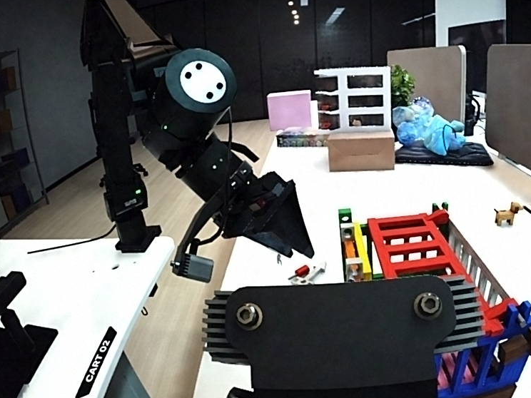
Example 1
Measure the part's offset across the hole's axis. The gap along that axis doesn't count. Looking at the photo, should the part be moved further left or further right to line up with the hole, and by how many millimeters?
Further right, 4.5 mm
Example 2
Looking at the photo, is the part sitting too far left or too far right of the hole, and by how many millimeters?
Too far left, 4.5 mm
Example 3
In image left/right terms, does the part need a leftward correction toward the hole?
No
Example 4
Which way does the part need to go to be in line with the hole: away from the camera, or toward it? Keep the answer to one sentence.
It needs to go toward the camera.
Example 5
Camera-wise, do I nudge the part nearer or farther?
nearer
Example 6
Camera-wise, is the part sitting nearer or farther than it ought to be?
farther
